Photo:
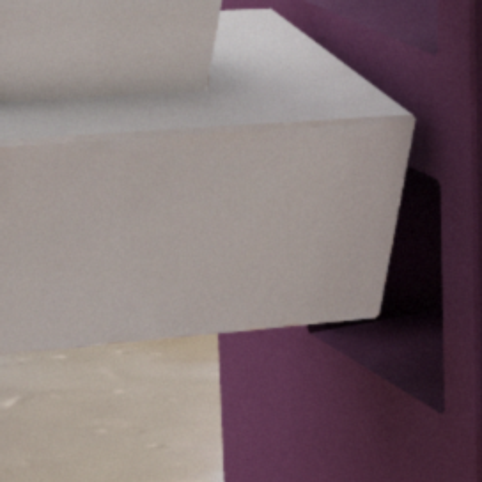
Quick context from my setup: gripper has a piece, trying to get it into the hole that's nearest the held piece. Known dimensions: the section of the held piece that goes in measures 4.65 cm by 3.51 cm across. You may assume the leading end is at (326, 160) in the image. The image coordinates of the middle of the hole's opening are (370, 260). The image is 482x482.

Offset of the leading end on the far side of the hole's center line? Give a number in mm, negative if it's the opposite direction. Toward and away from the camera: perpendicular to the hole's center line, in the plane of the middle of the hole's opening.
-1.8
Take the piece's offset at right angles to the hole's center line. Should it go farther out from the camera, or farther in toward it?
Farther out from the camera, 1.8 mm.
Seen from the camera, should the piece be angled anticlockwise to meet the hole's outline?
Yes
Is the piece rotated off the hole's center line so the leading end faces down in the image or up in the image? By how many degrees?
4° down
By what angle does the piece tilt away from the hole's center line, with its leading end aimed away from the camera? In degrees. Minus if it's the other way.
7
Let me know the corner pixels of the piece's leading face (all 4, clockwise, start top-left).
(272, 6), (419, 116), (381, 319), (240, 200)
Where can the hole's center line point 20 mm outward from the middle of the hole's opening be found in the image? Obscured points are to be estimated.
(259, 279)
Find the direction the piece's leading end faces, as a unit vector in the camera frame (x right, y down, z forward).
[0.83, -0.09, 0.55]
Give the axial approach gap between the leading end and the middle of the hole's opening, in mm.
5.8
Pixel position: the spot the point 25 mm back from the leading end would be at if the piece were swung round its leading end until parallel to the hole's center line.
(184, 182)
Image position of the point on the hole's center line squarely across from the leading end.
(338, 265)
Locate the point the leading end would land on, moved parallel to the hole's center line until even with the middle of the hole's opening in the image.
(357, 155)
